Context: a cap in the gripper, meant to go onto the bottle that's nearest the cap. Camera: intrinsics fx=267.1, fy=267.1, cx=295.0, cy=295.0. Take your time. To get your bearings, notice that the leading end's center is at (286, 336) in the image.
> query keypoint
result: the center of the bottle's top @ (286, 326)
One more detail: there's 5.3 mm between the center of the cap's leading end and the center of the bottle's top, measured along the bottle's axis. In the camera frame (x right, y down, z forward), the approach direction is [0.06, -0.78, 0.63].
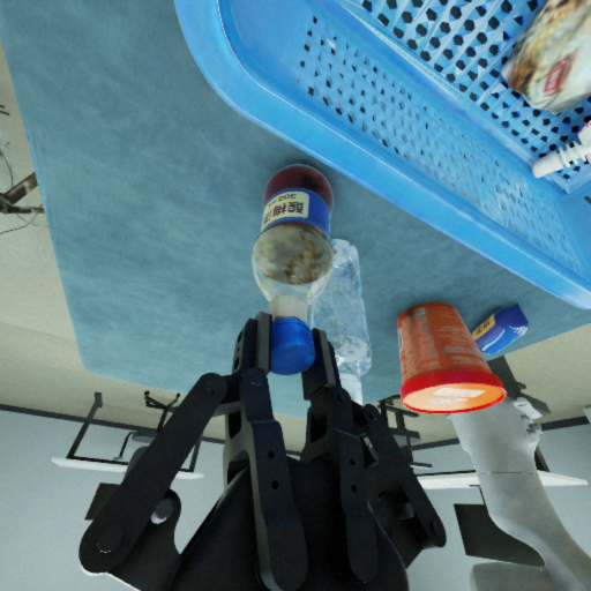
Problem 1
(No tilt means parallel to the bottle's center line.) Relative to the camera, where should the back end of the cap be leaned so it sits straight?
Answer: Away from the camera

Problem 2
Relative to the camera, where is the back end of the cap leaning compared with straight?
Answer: Toward the camera

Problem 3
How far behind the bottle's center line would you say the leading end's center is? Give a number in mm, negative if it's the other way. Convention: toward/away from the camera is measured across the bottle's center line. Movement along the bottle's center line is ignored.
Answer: 2.1

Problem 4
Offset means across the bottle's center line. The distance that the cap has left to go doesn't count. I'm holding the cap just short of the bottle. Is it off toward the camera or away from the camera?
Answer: It's off away from the camera.

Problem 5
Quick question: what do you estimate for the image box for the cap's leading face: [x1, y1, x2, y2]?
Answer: [260, 318, 311, 352]

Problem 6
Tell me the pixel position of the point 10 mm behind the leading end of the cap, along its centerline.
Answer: (287, 349)

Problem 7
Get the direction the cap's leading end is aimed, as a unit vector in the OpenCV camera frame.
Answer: [-0.11, -0.64, 0.76]

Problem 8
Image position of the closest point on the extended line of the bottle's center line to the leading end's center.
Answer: (286, 334)

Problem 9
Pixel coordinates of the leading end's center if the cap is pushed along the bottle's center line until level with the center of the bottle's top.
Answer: (287, 328)

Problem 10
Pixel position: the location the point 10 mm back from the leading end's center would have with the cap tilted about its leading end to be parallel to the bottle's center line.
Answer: (285, 351)
